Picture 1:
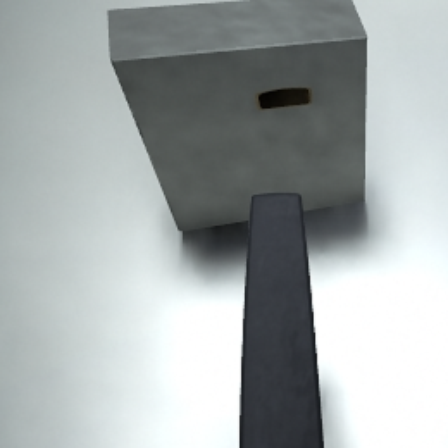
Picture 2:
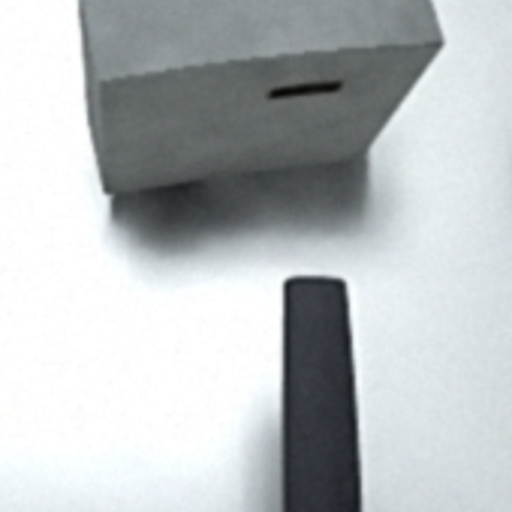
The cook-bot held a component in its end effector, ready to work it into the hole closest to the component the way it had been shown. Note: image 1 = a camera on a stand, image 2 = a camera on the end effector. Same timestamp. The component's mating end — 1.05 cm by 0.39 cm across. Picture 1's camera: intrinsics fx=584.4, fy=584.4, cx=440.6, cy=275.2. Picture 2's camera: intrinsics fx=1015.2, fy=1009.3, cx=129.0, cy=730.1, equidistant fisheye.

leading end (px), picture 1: (276, 194)
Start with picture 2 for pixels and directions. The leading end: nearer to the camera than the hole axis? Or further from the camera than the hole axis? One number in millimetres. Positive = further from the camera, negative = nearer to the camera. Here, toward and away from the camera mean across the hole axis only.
-5.2
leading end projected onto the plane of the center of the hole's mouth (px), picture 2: (266, 85)
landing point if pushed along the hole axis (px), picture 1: (251, 88)
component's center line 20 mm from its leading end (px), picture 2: (319, 404)
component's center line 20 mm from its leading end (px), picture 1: (278, 281)
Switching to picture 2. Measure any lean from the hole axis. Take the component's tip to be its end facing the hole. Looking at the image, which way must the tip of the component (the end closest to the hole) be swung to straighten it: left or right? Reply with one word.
left
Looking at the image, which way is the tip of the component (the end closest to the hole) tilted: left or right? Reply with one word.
right
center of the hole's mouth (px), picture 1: (284, 97)
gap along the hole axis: 32.8 mm
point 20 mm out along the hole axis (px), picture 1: (300, 157)
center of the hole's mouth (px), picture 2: (305, 89)
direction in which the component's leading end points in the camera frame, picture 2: [-0.04, -0.96, -0.27]
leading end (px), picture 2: (314, 276)
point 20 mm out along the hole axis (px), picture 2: (334, 200)
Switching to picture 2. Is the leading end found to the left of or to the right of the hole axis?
left
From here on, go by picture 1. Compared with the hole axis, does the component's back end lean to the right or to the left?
left
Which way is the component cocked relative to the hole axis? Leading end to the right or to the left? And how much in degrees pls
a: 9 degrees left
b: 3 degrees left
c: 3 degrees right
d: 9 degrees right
d
